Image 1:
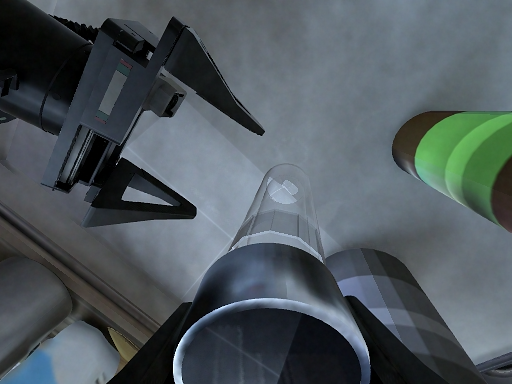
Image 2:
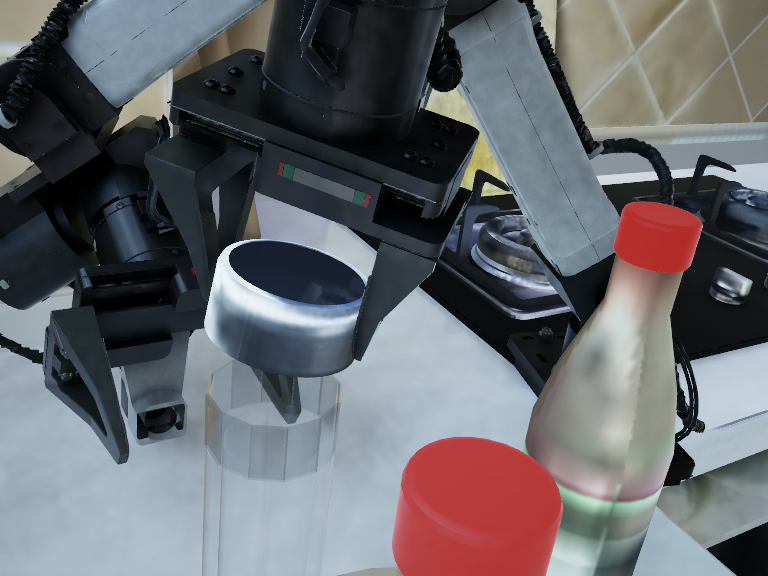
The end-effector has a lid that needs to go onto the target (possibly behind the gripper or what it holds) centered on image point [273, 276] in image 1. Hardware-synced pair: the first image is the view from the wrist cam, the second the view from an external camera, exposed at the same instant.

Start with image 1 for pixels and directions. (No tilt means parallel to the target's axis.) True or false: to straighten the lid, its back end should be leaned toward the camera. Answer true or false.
false

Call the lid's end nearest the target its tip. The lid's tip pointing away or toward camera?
away

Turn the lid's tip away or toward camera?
toward

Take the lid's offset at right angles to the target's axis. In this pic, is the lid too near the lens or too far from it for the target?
Too near

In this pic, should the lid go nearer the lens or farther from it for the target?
Farther

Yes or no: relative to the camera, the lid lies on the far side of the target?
No

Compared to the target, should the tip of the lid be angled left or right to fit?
Right.
